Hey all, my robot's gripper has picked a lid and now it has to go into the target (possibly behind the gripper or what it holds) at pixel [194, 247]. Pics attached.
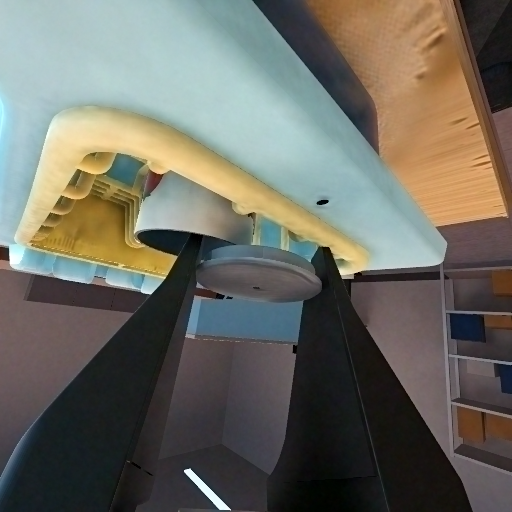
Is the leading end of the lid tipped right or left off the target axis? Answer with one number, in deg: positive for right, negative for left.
1

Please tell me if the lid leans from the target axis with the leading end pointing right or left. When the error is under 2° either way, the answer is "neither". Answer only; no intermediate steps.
neither

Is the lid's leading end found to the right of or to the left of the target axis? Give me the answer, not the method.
right

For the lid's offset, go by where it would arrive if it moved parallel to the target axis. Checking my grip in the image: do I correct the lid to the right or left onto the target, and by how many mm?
Left, 26 mm

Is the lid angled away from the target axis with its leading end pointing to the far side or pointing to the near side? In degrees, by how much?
far side, 9°

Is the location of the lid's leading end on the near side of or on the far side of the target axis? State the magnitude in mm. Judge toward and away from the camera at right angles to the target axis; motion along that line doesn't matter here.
near side, 7 mm

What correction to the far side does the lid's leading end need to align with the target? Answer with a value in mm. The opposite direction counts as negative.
7

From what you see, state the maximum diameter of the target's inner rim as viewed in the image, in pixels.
112 px

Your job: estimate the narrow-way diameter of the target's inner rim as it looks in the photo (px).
27 px

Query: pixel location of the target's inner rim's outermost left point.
(138, 239)

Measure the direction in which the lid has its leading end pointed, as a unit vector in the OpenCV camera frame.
[0.11, -0.91, 0.39]

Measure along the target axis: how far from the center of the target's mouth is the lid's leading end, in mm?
6 mm

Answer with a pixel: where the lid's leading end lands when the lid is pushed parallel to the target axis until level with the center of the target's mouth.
(260, 253)
